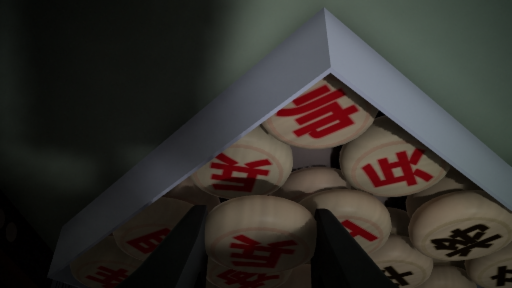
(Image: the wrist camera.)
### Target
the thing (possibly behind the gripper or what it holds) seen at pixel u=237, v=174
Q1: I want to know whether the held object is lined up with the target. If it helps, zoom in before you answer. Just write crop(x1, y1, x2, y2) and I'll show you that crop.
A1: crop(110, 8, 390, 288)
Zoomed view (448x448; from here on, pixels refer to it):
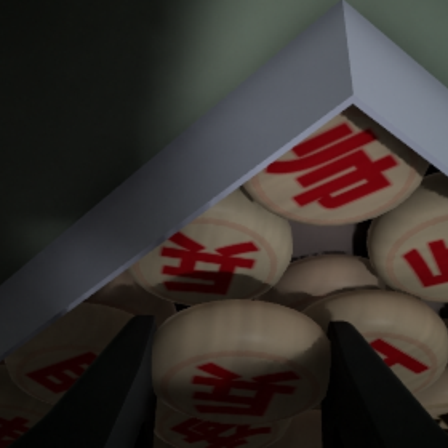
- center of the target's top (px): (204, 266)
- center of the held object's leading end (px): (240, 340)
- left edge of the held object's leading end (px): (153, 337)
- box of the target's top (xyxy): [122, 213, 286, 311]
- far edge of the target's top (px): (204, 312)
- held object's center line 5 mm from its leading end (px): (240, 371)
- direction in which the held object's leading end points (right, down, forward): [0.02, -0.78, 0.63]
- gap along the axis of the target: 11.5 mm
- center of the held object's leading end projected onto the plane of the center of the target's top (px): (241, 276)
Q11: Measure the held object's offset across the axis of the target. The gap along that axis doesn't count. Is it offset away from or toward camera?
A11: Away
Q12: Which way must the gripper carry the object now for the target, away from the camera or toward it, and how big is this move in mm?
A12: Toward the camera, 2.4 mm.
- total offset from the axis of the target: 6.2 mm
